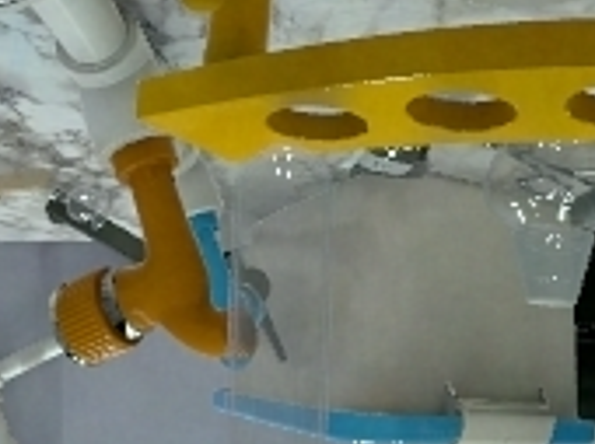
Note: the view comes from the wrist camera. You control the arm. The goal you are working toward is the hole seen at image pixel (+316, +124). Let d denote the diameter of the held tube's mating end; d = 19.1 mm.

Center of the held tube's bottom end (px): (286, 146)
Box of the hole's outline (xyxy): [264, 106, 367, 140]
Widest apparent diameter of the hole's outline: 103 px
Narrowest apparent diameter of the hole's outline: 33 px
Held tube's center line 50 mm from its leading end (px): (276, 401)
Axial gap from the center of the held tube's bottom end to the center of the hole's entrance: 9.5 mm
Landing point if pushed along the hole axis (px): (289, 101)
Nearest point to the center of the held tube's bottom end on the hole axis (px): (314, 166)
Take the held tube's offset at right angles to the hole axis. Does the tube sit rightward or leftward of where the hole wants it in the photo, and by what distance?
Leftward, 5.9 mm
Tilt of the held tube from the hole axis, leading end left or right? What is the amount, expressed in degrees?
Left, 1°
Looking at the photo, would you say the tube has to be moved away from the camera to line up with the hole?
Yes
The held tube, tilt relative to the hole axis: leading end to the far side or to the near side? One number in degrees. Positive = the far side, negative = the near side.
-1
